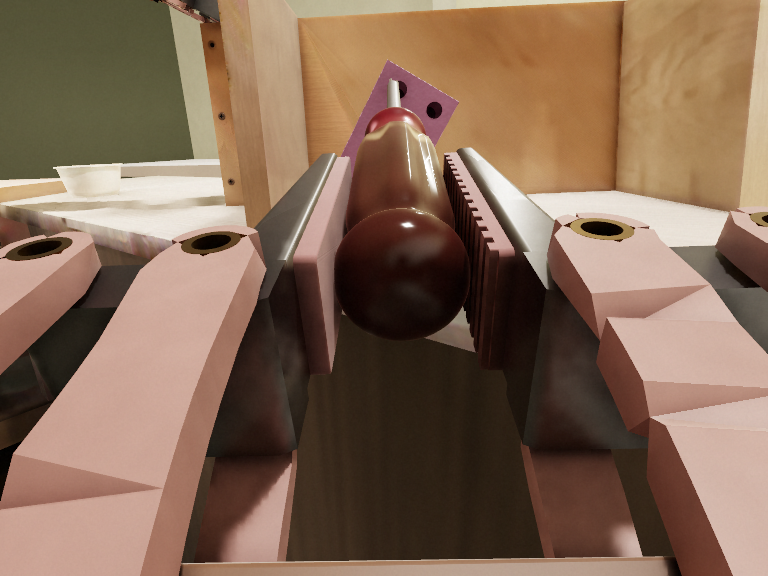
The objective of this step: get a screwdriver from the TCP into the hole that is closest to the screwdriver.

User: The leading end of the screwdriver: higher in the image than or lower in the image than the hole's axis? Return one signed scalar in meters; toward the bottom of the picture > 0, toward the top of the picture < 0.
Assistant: -0.002
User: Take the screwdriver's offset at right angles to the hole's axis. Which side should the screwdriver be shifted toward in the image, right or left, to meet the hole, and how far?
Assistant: Right, 4 mm
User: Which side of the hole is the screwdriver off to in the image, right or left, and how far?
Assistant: Left, 4 mm
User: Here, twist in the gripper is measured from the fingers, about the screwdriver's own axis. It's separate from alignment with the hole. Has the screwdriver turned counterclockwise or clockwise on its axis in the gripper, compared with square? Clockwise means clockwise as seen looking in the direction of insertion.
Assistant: clockwise
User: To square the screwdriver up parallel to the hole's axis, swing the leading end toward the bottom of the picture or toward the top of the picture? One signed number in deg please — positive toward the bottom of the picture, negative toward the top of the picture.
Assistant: 16
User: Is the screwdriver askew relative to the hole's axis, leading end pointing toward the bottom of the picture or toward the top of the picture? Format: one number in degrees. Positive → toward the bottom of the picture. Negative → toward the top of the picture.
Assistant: -16
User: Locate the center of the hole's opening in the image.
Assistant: [399, 89]
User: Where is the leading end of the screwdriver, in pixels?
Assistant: [392, 83]
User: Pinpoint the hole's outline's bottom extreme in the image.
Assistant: [398, 98]
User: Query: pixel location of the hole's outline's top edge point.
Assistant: [399, 80]
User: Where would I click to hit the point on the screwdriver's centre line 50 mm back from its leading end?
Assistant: [393, 103]
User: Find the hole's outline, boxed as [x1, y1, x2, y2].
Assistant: [391, 80, 407, 98]
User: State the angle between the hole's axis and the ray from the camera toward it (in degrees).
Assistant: 6°
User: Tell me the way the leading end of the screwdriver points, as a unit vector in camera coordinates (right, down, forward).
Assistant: [0.01, -0.56, 0.83]
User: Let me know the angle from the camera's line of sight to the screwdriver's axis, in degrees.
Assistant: 9°
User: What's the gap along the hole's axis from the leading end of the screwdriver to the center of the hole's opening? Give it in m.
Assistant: Unclear when looking along the axis: probably 0.000 to 0.020 m. A look from the side would settle it.
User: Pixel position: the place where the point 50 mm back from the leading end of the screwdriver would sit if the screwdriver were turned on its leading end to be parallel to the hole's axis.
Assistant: [394, 67]
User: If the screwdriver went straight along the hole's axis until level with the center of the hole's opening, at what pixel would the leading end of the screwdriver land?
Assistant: [392, 86]
